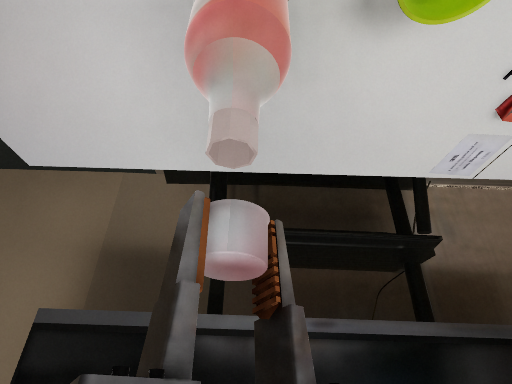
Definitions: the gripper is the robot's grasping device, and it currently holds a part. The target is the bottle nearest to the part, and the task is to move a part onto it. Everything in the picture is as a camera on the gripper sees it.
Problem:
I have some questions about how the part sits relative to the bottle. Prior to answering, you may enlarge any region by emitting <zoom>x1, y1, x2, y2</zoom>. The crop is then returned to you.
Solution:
<zoom>130, 50, 380, 300</zoom>
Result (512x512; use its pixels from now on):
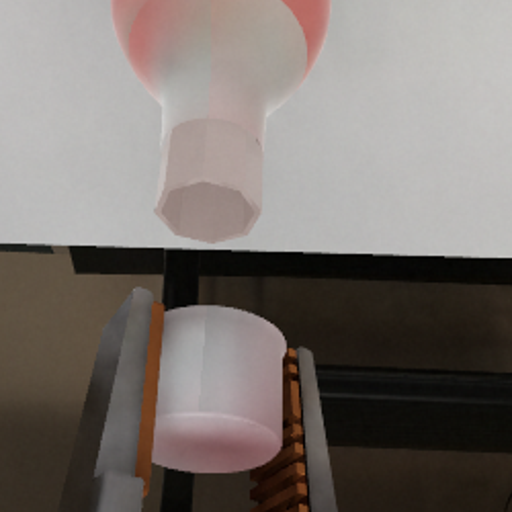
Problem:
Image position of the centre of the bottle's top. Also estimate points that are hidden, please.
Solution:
(207, 212)
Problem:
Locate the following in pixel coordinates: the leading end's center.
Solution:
(212, 347)
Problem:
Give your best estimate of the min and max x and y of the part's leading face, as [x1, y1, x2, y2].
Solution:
[137, 305, 286, 381]
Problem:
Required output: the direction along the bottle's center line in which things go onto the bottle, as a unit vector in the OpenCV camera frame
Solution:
[0.02, -0.86, 0.51]
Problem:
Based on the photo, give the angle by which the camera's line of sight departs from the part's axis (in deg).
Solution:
59.8°
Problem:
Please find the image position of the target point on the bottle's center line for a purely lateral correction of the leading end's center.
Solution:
(198, 331)
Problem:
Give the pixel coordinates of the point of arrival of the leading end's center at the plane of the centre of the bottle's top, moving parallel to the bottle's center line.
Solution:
(219, 231)
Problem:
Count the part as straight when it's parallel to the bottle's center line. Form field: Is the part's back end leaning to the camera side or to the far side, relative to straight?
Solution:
The back end leans 4.7° to the camera side.
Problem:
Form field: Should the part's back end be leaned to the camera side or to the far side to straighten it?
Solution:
The back end should be leaned 4.7° to the far side.
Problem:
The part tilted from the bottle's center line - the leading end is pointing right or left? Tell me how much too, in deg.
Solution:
right, 0.3°
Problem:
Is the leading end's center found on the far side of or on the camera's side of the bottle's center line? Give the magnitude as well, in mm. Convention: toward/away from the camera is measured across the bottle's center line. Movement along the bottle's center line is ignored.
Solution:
far side, 6.9 mm
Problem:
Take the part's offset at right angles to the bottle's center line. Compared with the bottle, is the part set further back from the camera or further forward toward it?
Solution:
Further back
